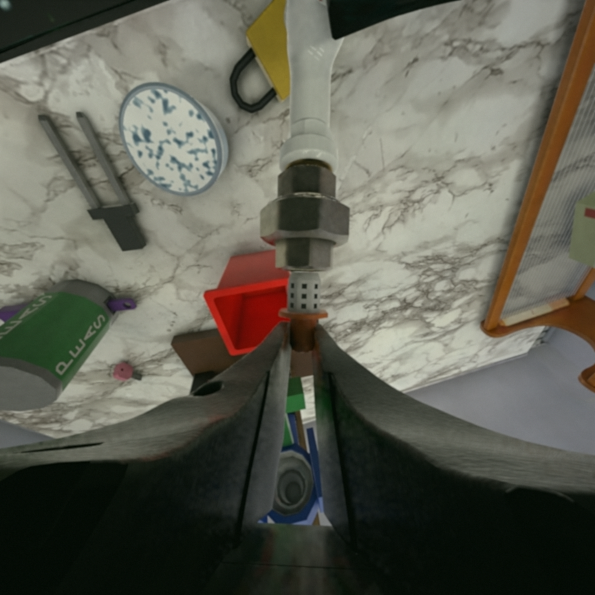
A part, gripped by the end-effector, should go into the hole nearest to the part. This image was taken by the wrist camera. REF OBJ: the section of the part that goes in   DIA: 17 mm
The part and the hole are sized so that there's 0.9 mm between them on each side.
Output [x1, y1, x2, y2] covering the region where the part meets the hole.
[230, 260, 350, 380]
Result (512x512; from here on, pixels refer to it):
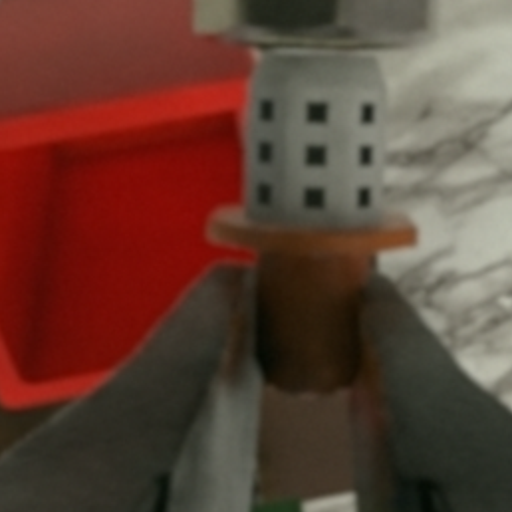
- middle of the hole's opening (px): (317, 44)
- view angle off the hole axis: 86.5°
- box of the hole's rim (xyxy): [233, 38, 402, 49]
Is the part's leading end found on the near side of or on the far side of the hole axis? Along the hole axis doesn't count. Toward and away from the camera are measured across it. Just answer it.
far side
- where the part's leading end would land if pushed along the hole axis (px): (318, 49)
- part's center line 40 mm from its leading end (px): (308, 367)
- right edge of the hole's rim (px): (402, 45)
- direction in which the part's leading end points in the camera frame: [0.03, -1.00, -0.09]
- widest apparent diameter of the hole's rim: 170 px
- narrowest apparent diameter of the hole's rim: 10 px
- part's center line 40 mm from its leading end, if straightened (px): (310, 369)
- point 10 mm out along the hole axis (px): (315, 132)
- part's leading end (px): (318, 54)
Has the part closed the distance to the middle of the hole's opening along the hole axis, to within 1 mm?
yes
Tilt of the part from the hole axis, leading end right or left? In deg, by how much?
right, 0.5°
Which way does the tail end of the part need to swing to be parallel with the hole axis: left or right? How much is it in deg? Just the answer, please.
right, 0.5°
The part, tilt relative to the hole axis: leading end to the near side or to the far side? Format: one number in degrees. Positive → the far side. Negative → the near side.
-1.1
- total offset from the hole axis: 11.2 mm
